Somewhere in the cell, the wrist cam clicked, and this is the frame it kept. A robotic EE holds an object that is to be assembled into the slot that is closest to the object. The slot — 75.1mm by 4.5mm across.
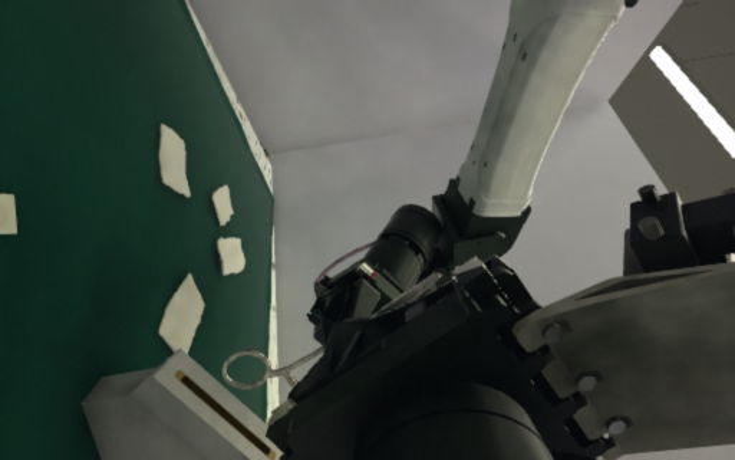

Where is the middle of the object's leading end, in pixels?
(254, 409)
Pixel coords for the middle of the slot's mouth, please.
(227, 416)
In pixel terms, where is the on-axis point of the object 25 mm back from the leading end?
(286, 386)
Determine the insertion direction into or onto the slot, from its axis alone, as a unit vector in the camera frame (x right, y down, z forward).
[-0.70, 0.52, 0.49]
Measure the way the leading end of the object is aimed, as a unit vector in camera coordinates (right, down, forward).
[-0.80, 0.60, 0.04]
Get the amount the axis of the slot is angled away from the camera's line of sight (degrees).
28°
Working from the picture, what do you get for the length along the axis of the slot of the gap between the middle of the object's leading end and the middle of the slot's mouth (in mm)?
20.0 mm
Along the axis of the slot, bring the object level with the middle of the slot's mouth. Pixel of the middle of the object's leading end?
(238, 417)
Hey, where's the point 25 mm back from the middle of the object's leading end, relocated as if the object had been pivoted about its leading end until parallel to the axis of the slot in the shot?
(277, 398)
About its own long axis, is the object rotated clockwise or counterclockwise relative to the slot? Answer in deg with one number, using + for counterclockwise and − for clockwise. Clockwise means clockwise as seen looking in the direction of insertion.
0
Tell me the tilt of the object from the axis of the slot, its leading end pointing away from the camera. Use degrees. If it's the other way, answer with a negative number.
-26
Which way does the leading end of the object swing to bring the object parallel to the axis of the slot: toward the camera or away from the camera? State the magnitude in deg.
Away, 26°
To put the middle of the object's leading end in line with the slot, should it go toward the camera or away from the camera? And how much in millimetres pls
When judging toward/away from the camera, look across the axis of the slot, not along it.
Toward, 6.5 mm
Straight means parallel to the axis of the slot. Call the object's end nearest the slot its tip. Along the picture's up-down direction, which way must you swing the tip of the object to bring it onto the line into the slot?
Upward
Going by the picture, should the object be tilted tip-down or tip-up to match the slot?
tip-up
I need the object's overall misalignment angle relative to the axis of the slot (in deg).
27°
